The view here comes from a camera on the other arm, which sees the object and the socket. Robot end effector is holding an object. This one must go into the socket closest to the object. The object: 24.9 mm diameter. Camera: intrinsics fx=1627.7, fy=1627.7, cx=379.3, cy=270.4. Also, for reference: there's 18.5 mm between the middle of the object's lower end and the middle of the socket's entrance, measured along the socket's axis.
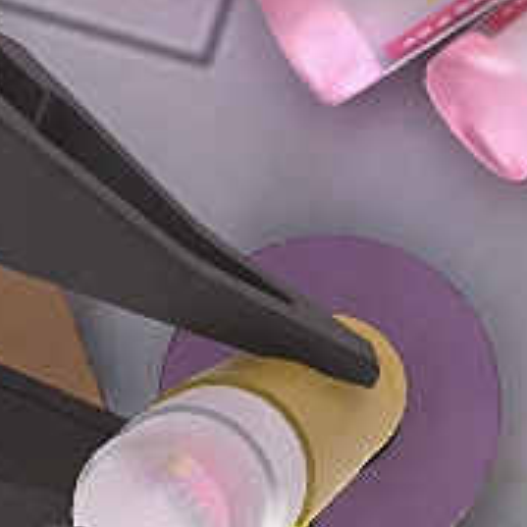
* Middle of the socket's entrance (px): [328, 402]
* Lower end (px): [334, 387]
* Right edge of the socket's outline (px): [403, 401]
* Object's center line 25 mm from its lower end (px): [299, 413]
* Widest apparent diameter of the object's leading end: 148 px
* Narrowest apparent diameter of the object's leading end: 140 px
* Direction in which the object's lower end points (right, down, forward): [0.19, -0.09, 0.98]
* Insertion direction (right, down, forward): [0.03, 0.19, 0.98]
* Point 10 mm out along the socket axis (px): [325, 395]
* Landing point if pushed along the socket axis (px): [340, 399]

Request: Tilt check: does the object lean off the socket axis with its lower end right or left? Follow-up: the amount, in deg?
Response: 9° right

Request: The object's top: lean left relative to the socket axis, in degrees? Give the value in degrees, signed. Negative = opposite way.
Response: 9

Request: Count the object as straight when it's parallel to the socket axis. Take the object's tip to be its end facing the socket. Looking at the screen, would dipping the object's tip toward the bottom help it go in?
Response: Yes

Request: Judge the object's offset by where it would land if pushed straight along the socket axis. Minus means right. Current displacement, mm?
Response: -2.0 mm

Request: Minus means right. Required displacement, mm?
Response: 2.0 mm

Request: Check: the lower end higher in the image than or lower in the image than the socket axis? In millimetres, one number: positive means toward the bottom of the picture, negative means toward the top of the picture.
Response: -0.5
